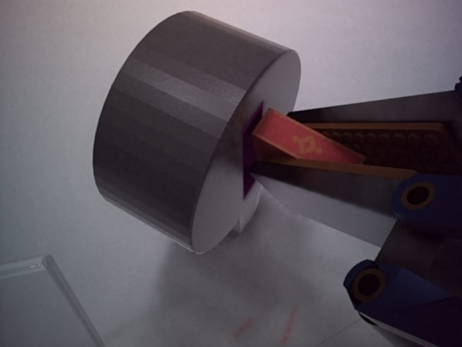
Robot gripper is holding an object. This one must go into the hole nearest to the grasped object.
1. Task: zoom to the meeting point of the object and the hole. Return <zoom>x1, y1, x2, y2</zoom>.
<zoom>170, 50, 350, 230</zoom>
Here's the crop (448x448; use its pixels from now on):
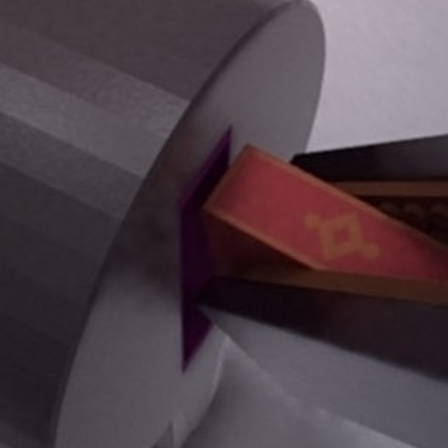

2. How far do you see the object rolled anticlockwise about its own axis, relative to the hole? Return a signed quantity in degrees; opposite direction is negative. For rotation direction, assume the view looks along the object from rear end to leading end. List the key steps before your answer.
Across its leading end, its midline runs from [212, 280] to [253, 221]
Matched to the hole, that would run from [212, 277] to [253, 223]
So it's rolled about 8° anticlockwise
So: +8

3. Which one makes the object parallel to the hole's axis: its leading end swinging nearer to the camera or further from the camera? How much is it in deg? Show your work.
If it were straight, the object would be seen about 77° from end-on
It's seen about 75° from end-on
Its rear end leans 77 - 75 = 2° nearer to the camera, so its leading end points further from the camera
So: Nearer, 2 degrees
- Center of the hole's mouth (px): [203, 266]
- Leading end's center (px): [233, 250]
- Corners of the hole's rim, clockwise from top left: [228, 140], [220, 308], [184, 365], [180, 210]
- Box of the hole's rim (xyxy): [180, 140, 228, 365]
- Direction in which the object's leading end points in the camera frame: [-0.82, -0.48, 0.31]
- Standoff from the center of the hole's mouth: 3.3 mm
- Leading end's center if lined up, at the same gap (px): [224, 276]
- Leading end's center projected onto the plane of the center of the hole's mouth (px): [211, 240]
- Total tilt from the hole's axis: 4 degrees
